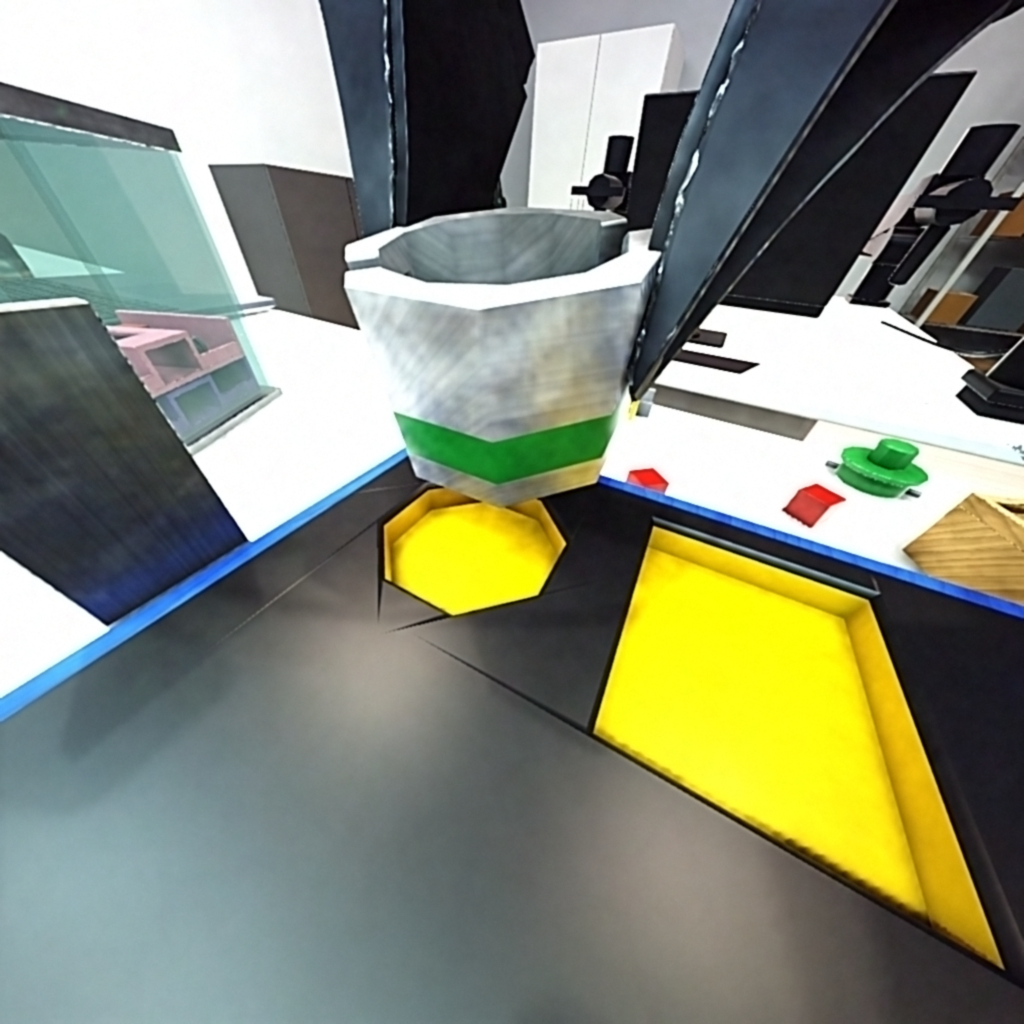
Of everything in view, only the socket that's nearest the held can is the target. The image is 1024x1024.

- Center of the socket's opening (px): (475, 529)

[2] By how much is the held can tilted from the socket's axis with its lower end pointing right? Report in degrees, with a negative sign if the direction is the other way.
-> 5.7
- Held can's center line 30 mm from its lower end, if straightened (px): (522, 235)

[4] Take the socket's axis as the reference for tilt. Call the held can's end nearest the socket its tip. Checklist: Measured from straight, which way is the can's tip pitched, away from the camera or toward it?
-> The tip is pitched 10.3° away from the camera.

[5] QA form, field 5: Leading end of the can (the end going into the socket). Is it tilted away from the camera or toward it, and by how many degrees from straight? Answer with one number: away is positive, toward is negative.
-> 10.3°

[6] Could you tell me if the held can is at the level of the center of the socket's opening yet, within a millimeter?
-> No
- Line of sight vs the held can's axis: 53.3 degrees

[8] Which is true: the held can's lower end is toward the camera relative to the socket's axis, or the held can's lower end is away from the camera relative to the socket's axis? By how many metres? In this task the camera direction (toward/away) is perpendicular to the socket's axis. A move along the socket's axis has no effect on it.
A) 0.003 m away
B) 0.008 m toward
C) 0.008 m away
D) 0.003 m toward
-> A

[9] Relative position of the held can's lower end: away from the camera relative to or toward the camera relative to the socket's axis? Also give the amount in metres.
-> Away, 0.003 m
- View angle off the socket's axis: 45.9 degrees
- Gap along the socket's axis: 0.027 m
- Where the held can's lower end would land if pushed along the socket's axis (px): (506, 521)
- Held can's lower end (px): (512, 425)
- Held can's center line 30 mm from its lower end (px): (502, 240)
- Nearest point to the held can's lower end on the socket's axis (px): (471, 431)
